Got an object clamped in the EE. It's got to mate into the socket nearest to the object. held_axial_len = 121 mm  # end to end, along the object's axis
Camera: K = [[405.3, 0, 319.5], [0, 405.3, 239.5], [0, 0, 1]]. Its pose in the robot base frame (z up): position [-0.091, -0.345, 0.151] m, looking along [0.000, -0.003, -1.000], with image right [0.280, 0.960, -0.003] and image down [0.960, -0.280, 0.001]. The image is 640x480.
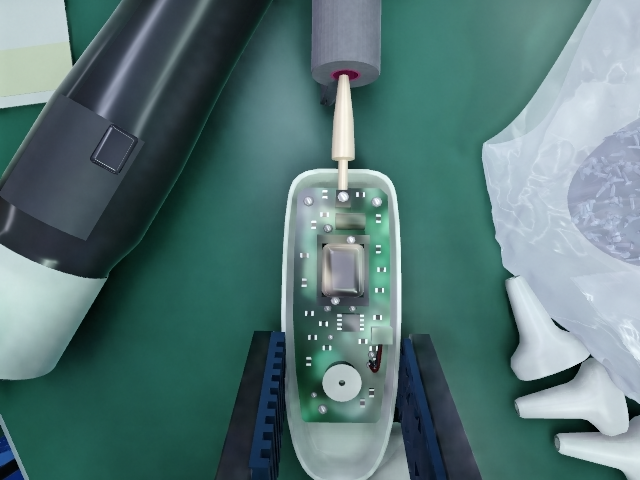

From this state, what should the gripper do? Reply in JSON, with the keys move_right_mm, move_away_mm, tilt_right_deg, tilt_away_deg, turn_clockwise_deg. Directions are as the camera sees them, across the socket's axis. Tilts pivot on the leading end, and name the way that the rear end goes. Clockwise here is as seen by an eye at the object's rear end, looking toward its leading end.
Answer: {"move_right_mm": 0.5, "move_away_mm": 2.3, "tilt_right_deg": 0, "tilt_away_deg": 1, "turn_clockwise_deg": 0}
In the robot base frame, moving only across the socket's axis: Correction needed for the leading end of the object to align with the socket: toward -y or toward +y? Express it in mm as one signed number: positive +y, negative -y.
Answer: +0.6
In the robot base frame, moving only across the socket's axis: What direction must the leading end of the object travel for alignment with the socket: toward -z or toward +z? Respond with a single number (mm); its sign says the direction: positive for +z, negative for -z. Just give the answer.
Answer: -2.3
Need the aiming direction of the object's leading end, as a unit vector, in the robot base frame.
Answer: [-0.96, 0.29, -0.02]
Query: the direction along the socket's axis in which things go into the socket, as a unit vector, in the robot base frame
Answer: [-0.96, 0.29, 0.00]
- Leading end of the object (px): (343, 76)
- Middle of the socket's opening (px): (345, 75)
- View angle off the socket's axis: 68°
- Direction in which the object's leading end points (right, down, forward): [0.01, -1.00, 0.02]
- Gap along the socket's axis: 1.3 mm
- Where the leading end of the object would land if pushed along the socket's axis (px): (343, 72)
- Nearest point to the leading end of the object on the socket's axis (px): (345, 79)
